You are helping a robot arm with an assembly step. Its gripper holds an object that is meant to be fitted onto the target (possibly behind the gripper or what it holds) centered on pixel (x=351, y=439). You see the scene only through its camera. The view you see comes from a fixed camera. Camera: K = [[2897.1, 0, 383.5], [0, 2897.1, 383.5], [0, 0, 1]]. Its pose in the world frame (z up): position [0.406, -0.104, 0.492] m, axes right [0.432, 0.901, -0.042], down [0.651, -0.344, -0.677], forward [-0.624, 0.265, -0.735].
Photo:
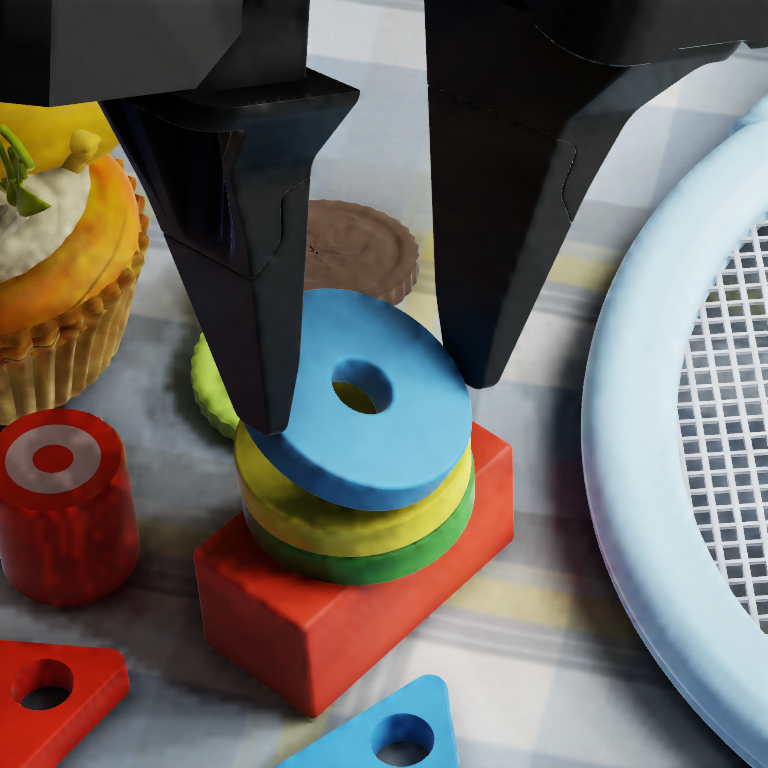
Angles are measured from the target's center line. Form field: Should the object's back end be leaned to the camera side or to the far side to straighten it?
The back end should be leaned 6° to the far side.

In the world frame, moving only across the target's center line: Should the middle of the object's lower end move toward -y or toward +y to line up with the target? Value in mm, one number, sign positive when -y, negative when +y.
-1.5

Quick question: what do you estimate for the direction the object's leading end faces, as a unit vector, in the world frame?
[-0.25, -0.36, -0.90]

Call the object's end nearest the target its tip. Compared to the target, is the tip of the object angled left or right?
Left.

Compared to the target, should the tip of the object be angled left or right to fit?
Right.

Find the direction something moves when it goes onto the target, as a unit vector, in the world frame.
[0.00, 0.00, -1.00]

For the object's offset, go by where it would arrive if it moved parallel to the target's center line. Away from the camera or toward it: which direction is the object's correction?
Away from the camera.

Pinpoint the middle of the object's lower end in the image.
[345, 410]

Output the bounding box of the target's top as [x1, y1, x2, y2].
[232, 352, 470, 531]

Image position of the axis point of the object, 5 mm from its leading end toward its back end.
[356, 394]

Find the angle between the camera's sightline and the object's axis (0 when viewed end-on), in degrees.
43°

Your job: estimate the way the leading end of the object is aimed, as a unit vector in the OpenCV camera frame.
[-0.40, 0.57, 0.72]

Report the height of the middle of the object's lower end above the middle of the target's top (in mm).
10.5 mm

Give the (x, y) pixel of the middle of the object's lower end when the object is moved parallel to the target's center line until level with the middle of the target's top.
[348, 448]
